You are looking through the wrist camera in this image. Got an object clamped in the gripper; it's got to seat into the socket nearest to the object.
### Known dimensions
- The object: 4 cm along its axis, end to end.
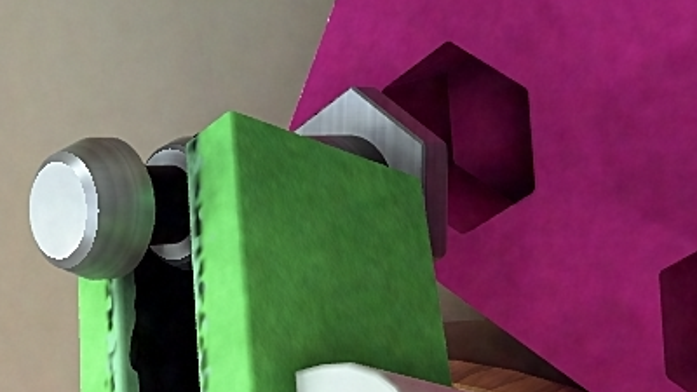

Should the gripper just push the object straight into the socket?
Not yet. Tilt the object's tail end 10 degrees toward the bottom of the picture and 3 degrees toward the viewer, pivoting on its leading end. Shift the object 3.1 mm toward the top of the picture and 4.8 mm away from the viewer. Then guide it straight in.

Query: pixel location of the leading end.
(381, 193)

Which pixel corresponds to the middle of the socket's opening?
(455, 138)

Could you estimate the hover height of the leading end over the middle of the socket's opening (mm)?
23.4 mm

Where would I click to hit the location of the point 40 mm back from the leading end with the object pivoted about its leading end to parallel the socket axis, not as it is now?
(97, 290)

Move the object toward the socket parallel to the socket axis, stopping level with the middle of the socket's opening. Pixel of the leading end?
(498, 153)
